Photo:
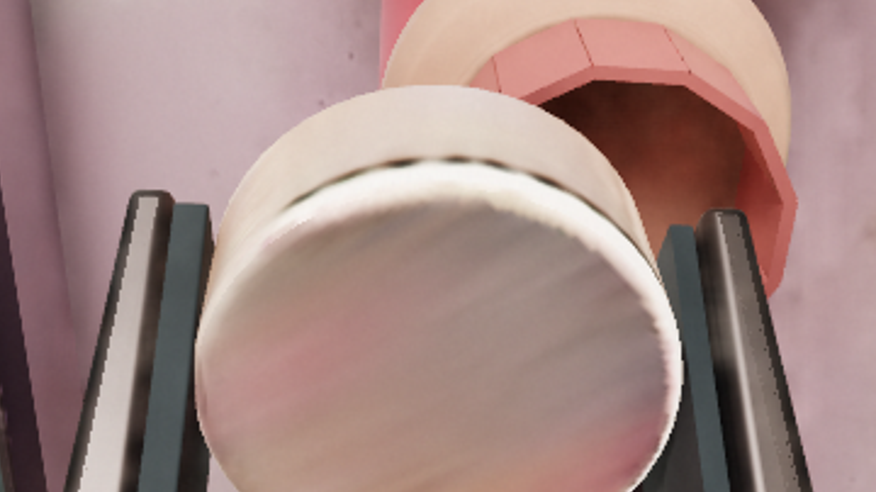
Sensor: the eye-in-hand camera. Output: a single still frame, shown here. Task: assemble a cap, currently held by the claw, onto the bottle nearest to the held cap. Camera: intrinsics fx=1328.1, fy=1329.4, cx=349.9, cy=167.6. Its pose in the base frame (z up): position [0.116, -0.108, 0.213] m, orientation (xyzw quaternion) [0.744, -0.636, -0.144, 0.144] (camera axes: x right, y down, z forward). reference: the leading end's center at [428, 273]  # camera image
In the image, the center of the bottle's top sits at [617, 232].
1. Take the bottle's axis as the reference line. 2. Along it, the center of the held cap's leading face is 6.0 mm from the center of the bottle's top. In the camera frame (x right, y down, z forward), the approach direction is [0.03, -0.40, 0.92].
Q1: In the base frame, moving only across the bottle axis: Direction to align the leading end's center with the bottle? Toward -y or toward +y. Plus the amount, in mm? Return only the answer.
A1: 18.3 mm -y
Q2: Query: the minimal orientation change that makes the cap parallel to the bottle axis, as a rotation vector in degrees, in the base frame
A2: [-2, 5, 0]
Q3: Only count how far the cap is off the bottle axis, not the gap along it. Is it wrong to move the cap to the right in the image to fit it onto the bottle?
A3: No
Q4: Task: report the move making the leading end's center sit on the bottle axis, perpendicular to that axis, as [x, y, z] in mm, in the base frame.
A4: [4.5, -18.3, 0.0]
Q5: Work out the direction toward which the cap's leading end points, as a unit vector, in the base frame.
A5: [0.09, 0.03, -1.00]
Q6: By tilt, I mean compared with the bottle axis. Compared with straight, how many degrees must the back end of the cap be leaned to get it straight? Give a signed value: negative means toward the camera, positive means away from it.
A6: -5.5°
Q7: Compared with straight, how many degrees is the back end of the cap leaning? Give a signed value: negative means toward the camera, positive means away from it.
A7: +5.5°
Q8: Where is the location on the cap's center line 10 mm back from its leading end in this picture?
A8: [432, 335]
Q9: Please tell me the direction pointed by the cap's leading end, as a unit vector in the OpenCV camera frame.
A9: [0.02, -0.48, 0.88]
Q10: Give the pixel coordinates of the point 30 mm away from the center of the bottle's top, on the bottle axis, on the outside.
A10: [676, 402]
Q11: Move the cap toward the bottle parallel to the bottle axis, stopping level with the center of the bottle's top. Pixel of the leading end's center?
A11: [427, 245]
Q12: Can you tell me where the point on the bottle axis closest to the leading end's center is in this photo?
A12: [627, 260]
